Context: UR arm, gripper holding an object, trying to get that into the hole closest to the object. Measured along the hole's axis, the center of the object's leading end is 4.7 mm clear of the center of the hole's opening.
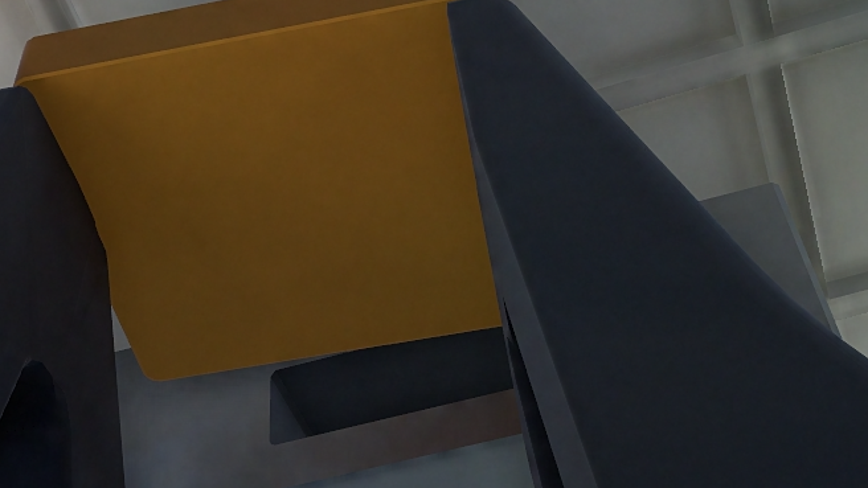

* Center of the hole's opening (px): [460, 361]
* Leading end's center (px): [333, 329]
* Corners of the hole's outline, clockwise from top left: [270, 371], [652, 276], [673, 350], [269, 446]
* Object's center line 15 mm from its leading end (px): [281, 165]
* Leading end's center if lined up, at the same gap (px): [441, 317]
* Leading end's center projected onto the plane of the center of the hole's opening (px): [355, 372]
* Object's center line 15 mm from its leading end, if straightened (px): [251, 174]
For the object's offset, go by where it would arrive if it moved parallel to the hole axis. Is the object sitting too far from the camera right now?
Yes
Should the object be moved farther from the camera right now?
No
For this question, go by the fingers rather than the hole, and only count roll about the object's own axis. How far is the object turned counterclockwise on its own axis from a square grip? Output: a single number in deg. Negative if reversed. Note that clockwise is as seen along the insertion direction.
-1.4
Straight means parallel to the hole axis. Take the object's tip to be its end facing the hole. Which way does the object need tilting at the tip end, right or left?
Right
